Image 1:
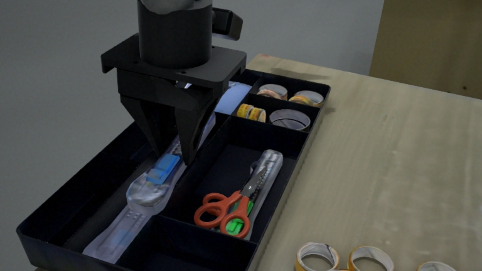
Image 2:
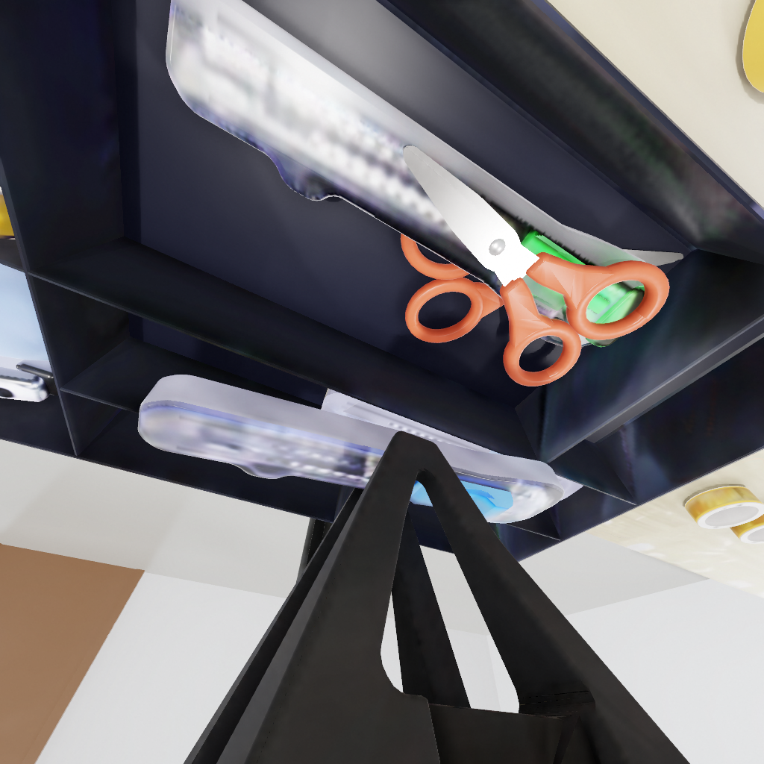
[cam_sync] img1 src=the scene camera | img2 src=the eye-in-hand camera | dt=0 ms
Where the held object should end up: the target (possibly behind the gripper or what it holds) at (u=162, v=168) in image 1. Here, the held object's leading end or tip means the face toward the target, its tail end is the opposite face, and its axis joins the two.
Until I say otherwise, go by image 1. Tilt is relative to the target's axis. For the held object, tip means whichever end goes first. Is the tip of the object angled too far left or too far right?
Too far right

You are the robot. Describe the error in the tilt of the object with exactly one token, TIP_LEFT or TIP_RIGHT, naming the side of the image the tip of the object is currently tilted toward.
TIP_RIGHT

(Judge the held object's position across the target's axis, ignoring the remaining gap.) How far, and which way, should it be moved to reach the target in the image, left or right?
11 mm left

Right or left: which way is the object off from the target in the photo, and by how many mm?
Right, 11 mm

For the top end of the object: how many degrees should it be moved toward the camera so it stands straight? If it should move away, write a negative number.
-5°

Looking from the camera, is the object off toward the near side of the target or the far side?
Far side
